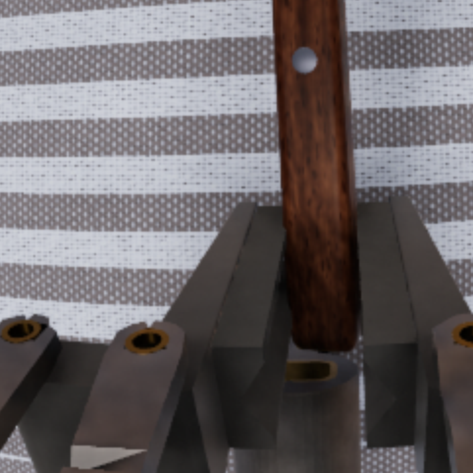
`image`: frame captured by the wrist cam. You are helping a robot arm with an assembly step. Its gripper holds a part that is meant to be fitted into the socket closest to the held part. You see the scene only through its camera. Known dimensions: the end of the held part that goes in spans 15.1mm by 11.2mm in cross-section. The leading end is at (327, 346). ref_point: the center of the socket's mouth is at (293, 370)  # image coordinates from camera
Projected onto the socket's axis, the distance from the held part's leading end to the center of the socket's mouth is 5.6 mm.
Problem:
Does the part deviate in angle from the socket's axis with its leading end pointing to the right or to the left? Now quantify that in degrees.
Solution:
Right, 1°

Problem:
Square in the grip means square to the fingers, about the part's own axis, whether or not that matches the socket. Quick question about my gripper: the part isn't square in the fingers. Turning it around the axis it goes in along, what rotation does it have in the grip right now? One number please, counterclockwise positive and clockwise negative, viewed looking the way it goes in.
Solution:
-13°

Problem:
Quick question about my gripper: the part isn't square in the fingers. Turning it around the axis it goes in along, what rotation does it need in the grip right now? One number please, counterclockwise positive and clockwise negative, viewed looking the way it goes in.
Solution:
13°

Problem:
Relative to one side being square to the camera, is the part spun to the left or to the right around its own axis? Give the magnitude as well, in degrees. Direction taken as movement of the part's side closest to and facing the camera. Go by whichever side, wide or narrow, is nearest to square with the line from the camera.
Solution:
Left, 16°

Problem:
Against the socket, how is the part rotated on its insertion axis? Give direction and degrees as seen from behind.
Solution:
Clockwise 14°

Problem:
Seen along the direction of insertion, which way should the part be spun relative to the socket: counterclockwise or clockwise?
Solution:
It should be spun counterclockwise.

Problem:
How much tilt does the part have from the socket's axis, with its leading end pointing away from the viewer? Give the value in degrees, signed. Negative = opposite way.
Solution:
8

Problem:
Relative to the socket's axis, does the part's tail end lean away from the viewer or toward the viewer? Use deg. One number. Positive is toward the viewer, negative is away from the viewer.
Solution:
8
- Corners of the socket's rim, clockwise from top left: (261, 362), (330, 361), (329, 379), (253, 379)
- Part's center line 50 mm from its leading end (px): (315, 121)
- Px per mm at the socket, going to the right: 4.5
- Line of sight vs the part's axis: 64°
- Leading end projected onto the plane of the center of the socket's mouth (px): (328, 369)
